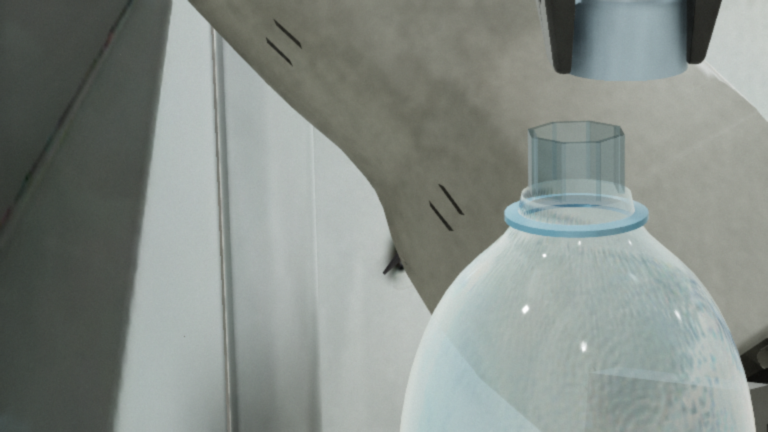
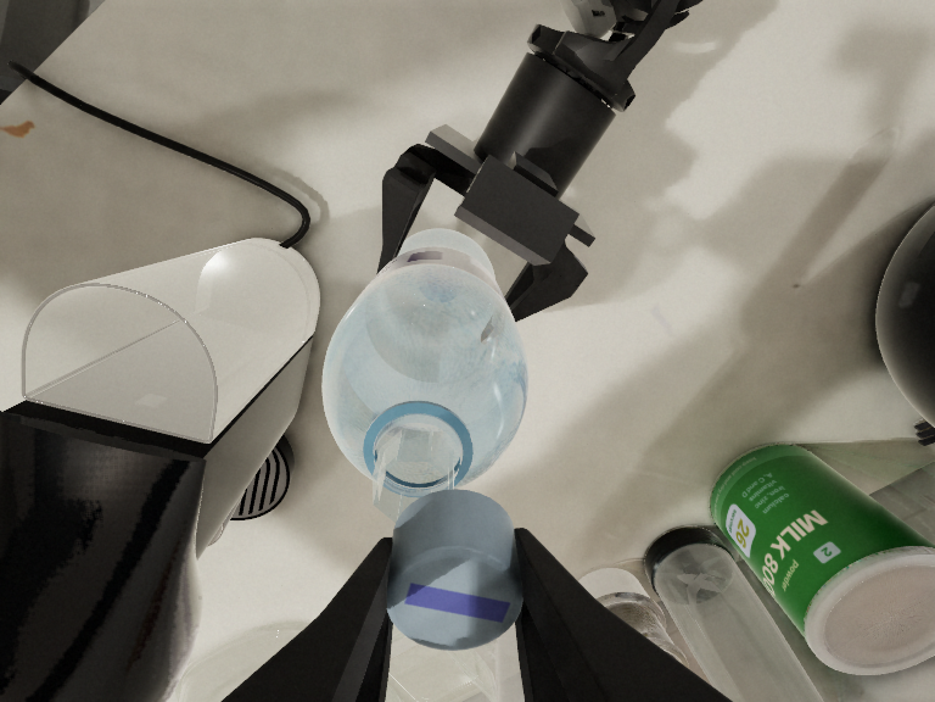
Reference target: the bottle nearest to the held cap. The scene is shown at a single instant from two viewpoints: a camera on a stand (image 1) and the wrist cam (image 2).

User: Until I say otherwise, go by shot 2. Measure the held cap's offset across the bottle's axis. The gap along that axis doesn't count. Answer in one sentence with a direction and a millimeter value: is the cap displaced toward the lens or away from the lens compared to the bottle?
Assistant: It is displaced 1.4 mm away from the lens.

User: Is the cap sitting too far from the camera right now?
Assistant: Yes

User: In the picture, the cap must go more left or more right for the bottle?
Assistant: More left

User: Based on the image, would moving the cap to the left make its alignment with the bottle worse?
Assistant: No
